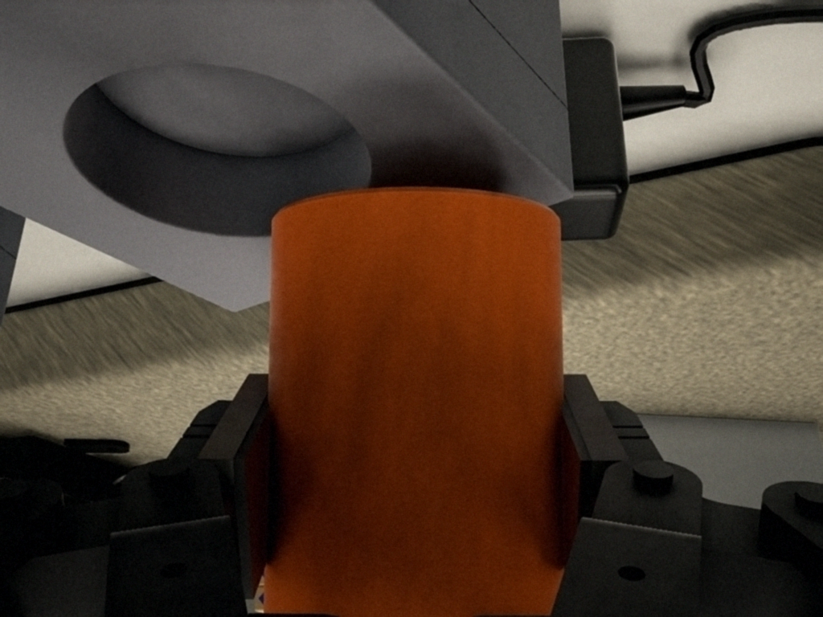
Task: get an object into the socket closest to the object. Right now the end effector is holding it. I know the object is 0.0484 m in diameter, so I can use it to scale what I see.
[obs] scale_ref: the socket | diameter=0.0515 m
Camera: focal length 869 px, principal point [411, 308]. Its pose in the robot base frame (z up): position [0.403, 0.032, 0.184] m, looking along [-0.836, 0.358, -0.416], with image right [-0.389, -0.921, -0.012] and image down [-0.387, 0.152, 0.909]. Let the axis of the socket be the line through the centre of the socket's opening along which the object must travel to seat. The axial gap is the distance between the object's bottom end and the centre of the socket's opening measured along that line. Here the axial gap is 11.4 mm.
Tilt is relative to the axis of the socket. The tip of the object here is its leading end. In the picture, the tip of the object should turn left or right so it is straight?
right

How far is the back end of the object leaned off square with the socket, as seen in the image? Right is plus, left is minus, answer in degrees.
3°

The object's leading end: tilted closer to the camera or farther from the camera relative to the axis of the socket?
closer

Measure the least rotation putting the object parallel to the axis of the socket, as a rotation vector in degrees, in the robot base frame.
[6, 17, 0]

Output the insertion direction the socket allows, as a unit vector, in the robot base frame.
[0.00, 0.00, -1.00]

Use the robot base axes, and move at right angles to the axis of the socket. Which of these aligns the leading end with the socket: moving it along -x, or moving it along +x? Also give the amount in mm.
13.2 mm +x

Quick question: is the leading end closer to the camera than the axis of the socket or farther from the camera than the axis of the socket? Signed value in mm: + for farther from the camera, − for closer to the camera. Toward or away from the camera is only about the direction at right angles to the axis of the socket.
-4.7

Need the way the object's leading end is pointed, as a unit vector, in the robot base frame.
[0.28, -0.11, -0.95]
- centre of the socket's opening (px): [221, 164]
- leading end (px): [416, 222]
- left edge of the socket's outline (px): [66, 151]
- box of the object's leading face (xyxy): [272, 185, 559, 249]
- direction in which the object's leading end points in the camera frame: [0.00, -0.99, 0.12]
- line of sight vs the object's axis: 77°
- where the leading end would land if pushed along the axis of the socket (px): [416, 166]
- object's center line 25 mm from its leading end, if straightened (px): [414, 360]
